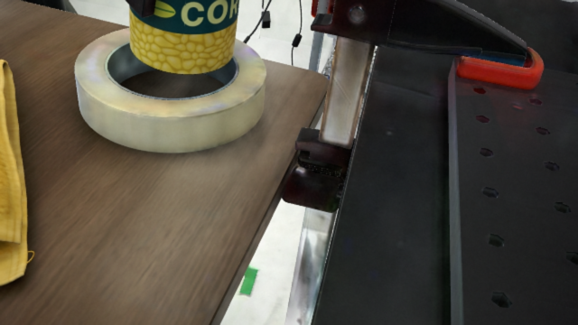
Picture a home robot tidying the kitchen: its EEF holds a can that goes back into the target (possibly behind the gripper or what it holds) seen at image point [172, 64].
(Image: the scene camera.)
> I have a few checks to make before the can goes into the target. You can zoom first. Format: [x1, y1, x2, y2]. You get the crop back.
[40, 0, 340, 300]
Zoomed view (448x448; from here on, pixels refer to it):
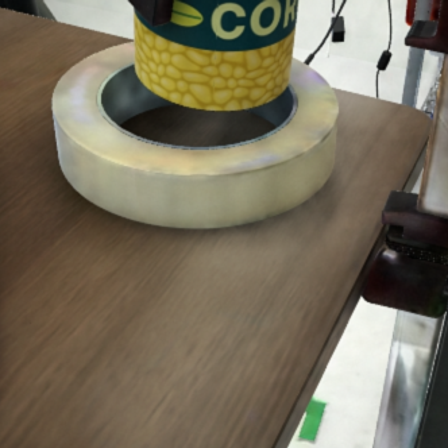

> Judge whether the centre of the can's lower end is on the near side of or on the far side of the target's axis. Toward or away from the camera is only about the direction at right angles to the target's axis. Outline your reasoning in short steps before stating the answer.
Leading end at (213, 69), target at (199, 96)
Gap along the axis ≈ 4.8 mm
Pushed straight in, it lands at (213, 79)
Its miss has a component of 17.8 px to the far side
Scale that way ≈ 1.17 px/mm
Offset = 17.8 / 1.17 = 15.2 mm
=> Far side

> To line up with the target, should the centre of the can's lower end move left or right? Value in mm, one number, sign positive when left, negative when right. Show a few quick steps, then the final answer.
Leading end at (213, 69), target at (199, 96)
Gap along the axis ≈ 4.8 mm
Pushed straight in, it lands at (213, 79)
Its miss has a component of 14.7 px right
Scale that way ≈ 2.47 px/mm
Offset = 14.7 / 2.47 = 6.0 mm
=> 6.0

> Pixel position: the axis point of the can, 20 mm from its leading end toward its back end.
(215, 25)

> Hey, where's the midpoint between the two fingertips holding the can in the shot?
(220, 3)

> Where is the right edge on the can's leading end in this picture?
(289, 74)

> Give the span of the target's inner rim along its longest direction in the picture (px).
193

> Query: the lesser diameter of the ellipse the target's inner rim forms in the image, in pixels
93

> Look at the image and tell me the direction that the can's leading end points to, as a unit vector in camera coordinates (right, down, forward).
[-0.16, 0.74, 0.65]

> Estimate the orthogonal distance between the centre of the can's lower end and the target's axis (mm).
16.4
